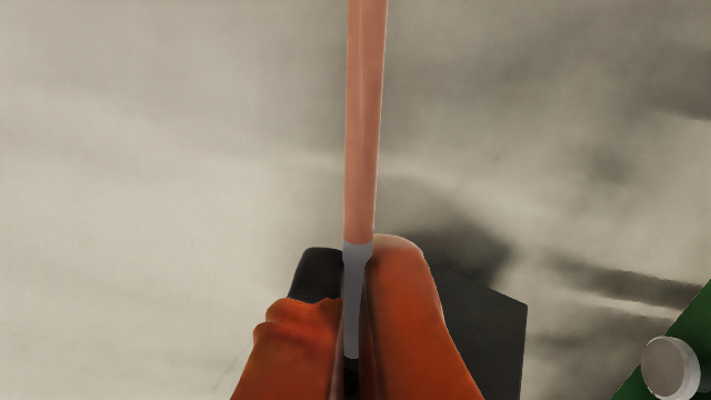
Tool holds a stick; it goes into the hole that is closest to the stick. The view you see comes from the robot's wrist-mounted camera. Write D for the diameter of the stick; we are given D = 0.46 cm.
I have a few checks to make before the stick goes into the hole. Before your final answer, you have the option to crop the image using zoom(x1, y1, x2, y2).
zoom(270, 200, 470, 400)
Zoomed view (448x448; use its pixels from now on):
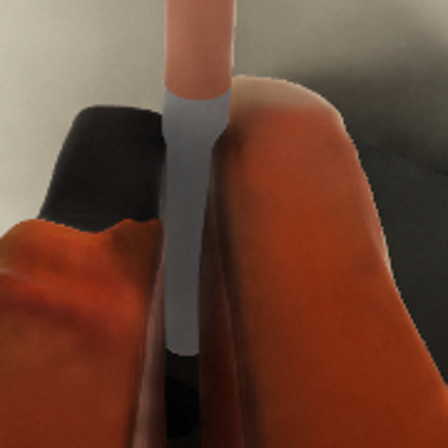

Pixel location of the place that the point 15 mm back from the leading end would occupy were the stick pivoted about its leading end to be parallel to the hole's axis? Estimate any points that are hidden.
(234, 204)

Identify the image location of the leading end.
(186, 342)

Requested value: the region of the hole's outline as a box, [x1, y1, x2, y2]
[135, 375, 204, 438]

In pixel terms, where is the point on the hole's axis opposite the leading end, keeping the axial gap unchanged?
(192, 342)

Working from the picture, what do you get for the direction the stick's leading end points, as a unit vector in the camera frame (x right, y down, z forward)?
[-0.03, 0.86, 0.51]

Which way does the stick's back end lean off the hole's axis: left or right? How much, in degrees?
11° left

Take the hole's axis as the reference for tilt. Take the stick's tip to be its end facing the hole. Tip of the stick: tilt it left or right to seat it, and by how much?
Left by 11°

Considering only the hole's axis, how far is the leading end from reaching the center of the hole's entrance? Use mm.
8.0 mm

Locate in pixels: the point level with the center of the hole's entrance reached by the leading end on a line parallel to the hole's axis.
(164, 406)

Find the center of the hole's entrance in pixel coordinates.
(169, 406)

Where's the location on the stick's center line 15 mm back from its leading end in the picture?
(192, 198)

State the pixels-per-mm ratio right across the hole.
12.1
